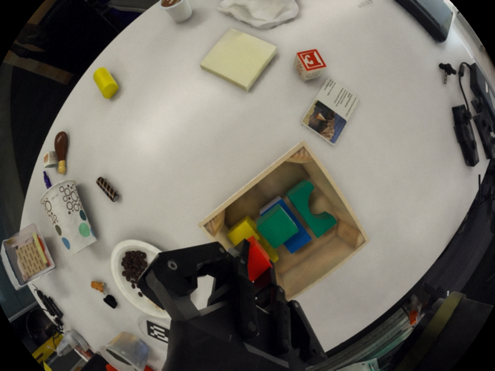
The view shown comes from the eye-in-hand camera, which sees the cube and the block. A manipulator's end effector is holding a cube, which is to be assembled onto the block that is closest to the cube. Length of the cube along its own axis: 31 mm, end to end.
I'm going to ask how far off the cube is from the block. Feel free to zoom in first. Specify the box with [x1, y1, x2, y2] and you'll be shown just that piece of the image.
[200, 200, 300, 300]
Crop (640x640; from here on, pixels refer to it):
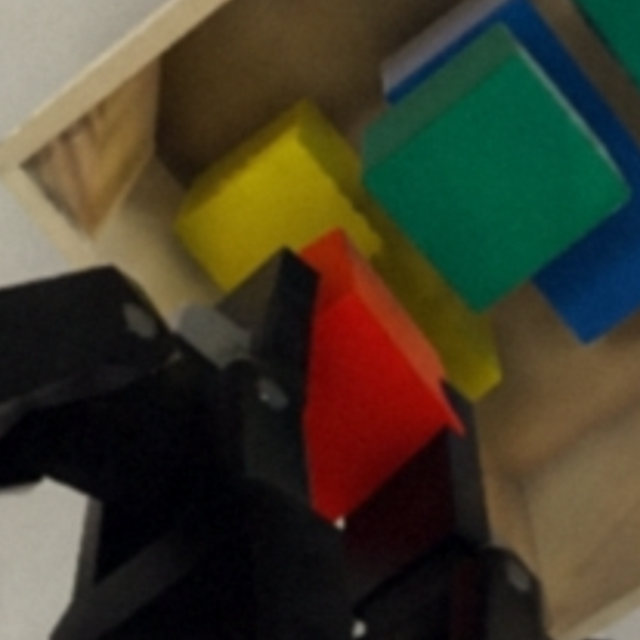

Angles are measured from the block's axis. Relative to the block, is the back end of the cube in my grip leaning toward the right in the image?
Yes

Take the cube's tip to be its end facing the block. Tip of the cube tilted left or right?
Left

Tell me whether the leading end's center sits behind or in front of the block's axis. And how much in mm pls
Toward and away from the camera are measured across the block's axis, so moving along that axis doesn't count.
In front, 2.5 mm

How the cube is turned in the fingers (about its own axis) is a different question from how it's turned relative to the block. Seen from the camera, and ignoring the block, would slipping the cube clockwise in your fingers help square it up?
No

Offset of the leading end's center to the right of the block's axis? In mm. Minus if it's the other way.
-3.0

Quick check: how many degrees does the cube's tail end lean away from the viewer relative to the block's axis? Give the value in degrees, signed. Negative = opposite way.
-1

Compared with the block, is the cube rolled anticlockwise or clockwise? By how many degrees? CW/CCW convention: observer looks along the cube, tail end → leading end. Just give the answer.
Clockwise, 4°

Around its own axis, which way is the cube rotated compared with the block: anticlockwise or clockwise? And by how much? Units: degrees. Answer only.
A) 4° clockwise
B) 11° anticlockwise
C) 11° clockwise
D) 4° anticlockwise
A
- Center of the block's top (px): (339, 309)
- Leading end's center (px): (318, 336)
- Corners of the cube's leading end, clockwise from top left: (195, 316), (339, 222), (439, 354), (299, 443)
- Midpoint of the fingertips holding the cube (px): (334, 363)
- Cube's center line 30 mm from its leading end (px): (330, 420)
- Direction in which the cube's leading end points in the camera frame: [-0.05, -0.06, 1.00]
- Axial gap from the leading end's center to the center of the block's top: 17.8 mm
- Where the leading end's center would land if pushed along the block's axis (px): (323, 295)
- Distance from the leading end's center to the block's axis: 3.9 mm
